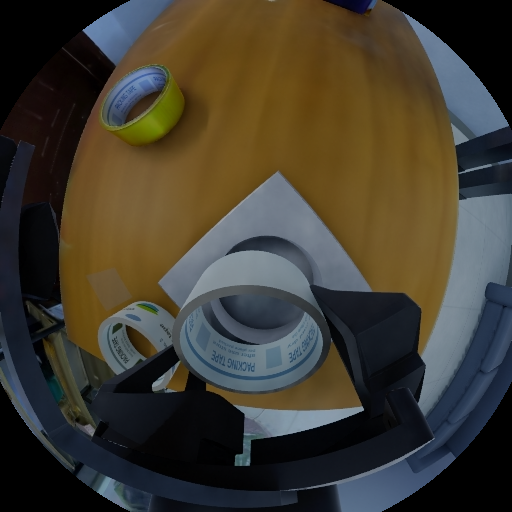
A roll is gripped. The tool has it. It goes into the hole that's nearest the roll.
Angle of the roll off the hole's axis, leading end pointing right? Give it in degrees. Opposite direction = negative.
1
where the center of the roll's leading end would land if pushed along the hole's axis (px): (253, 302)
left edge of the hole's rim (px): (209, 296)
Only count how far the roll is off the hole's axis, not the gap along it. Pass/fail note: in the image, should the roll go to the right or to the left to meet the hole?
To the right
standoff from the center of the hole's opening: 12.1 mm
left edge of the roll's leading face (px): (195, 307)
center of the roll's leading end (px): (253, 307)
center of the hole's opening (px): (266, 294)
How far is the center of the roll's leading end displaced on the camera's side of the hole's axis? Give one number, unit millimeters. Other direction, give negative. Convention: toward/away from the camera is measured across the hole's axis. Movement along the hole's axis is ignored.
-5.5
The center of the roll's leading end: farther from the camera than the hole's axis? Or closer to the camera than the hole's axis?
farther
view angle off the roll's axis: 35°
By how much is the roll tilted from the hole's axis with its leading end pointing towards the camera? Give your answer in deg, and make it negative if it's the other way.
13
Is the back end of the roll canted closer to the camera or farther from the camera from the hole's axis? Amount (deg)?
farther, 13°
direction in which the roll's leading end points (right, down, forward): [0.02, -0.34, 0.94]
